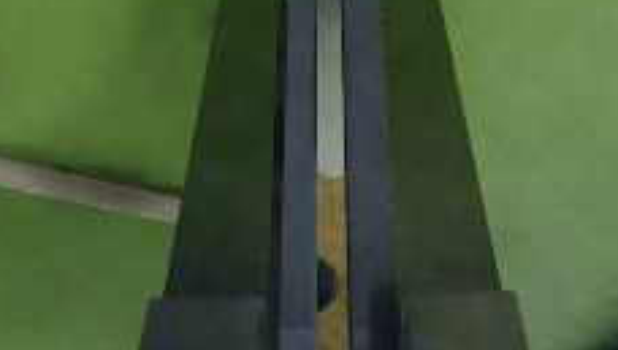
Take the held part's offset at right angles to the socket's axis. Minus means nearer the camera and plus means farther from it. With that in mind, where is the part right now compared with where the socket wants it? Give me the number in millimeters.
+6.4 mm

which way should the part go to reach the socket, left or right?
left

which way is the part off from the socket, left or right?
right
